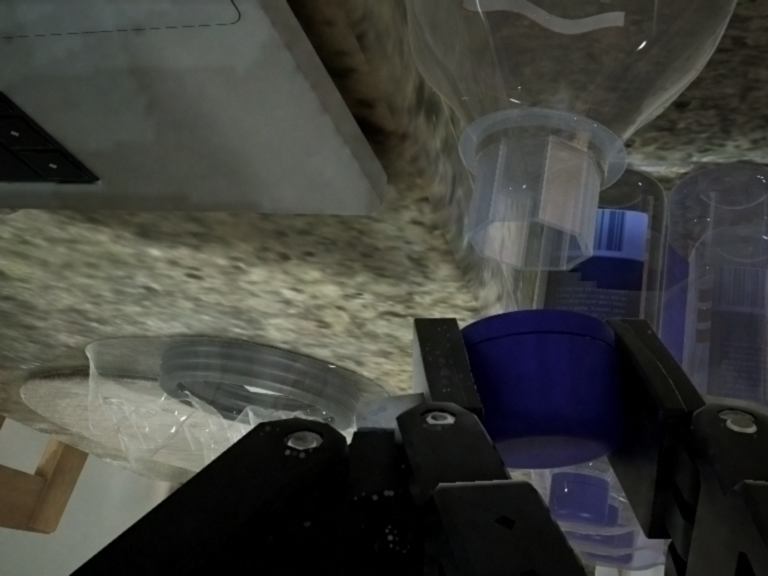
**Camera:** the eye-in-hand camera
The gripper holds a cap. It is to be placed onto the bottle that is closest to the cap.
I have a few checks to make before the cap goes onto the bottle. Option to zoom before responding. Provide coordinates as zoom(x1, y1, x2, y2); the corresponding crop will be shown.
zoom(370, 140, 730, 500)
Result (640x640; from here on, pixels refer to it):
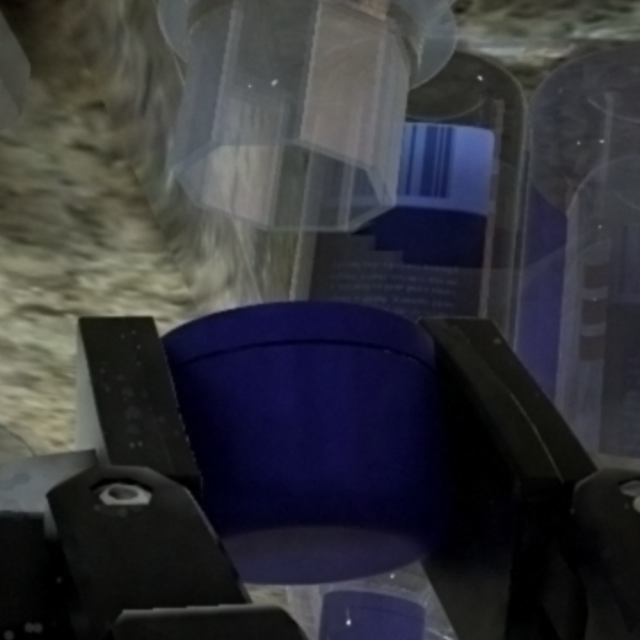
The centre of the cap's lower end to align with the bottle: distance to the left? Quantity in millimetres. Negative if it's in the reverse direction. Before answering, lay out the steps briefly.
Leading end at (286, 357), bottle at (282, 187)
Gap along the axis ≈ 19.1 mm
Pushed straight on, it lands at (309, 188)
Its miss has a component of 26.9 px to the right
Scale that way ≈ 9.57 px/mm
Offset = 26.9 / 9.57 = 2.8 mm
Answer: +2.8
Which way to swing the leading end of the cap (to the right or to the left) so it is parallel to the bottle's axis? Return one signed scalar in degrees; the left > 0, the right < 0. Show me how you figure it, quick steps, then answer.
Leading end at (286, 357)
20 mm back along its center line: (301, 551)
If it were straight, that would be at (260, 550)
The difference has a component of 40.6 px to the right
At about 10.53 px/mm, that's 40.6 / 10.53 = 3.9 mm
Its back end leans asin(3.9 / 20) = 11° that way, so its leading end points to the left
Answer: -11
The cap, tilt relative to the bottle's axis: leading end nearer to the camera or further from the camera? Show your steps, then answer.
If it were straight, the cap would be seen about 71° from end-on
It's seen about 69° from end-on
Its back end leans 71 - 69 = 2° nearer to the camera, so its leading end points further from the camera
Answer: Further
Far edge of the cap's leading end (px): (279, 406)
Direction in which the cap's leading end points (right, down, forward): [-0.01, -0.91, 0.42]
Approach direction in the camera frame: [0.18, -0.91, 0.36]
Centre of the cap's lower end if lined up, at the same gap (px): (258, 355)
